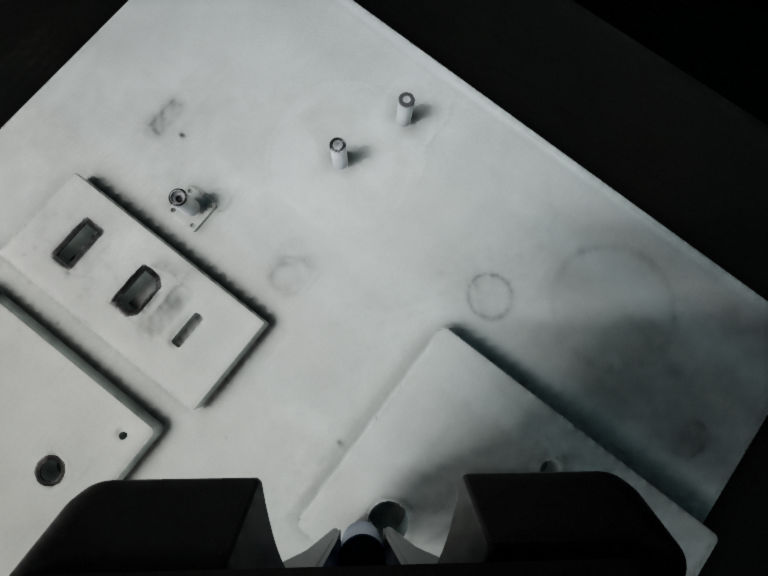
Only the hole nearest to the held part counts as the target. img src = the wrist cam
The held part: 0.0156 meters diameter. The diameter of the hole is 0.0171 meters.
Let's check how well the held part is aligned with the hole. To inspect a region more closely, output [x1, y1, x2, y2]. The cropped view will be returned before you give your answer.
[290, 406, 460, 576]
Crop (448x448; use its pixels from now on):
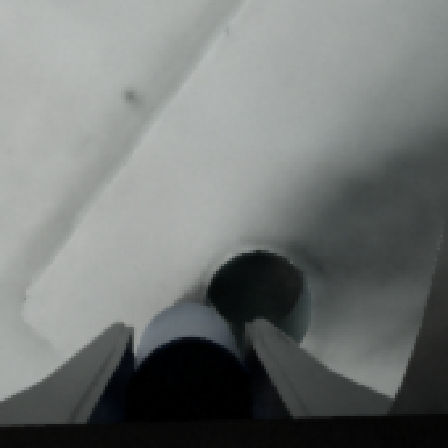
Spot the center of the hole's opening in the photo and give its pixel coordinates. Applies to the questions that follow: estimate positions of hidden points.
[258, 308]
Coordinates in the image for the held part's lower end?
[186, 359]
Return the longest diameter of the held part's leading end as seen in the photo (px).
118
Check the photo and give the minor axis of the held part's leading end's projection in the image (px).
101
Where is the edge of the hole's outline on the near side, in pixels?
[255, 251]
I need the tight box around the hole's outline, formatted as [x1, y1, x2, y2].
[204, 251, 311, 366]
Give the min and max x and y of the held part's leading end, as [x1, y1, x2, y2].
[136, 302, 237, 419]
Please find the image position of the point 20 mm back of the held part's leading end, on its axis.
[187, 378]
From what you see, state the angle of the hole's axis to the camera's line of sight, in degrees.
22
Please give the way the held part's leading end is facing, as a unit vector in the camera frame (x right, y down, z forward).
[-0.06, 0.42, 0.91]
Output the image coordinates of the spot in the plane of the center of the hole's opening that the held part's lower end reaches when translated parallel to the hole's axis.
[187, 341]
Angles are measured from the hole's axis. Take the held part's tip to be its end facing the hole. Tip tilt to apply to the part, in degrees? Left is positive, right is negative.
-2°
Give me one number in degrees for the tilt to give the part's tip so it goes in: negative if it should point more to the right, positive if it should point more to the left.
-2°
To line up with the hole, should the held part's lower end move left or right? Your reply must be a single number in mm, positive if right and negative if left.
11.5
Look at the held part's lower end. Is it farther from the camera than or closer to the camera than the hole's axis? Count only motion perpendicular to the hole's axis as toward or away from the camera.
Farther
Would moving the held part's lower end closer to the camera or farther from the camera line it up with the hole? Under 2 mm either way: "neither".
Closer
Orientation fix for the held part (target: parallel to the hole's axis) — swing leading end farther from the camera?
No
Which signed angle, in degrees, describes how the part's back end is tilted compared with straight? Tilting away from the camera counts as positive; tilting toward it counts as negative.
-17°
